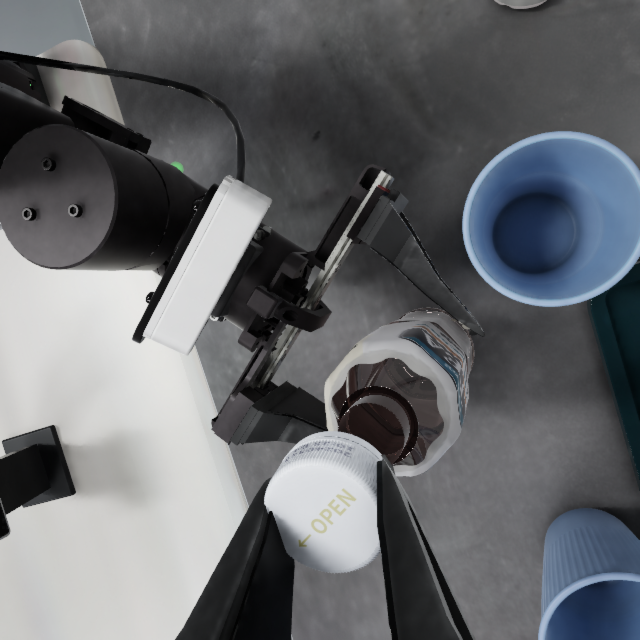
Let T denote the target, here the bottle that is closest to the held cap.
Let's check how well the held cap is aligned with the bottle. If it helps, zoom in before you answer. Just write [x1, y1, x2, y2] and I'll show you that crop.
[230, 300, 500, 570]
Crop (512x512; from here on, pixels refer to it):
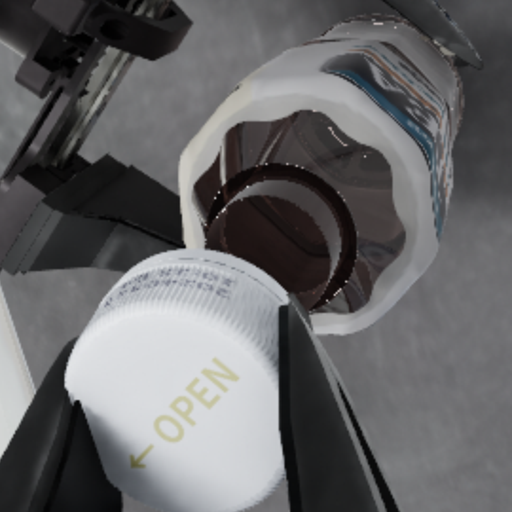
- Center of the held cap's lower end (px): (205, 350)
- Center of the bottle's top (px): (265, 259)
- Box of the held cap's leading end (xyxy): [101, 247, 316, 448]
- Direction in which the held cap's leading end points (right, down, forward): [0.27, -0.24, 0.93]
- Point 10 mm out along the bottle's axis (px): (254, 276)
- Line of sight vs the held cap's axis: 34°
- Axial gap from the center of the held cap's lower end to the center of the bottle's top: 55.4 mm
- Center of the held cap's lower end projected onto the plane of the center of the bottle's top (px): (283, 236)
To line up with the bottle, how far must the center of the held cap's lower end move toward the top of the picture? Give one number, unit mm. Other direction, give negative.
-4.8
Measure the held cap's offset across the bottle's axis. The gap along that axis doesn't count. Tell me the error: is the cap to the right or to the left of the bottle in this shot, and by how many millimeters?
To the right, 3.3 millimeters
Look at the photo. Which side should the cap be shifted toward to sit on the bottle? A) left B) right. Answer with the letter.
A
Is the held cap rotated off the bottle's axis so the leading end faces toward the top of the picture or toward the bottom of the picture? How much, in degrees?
Up, 9°
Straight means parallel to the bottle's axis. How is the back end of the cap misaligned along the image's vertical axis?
Tilted down
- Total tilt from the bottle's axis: 9°
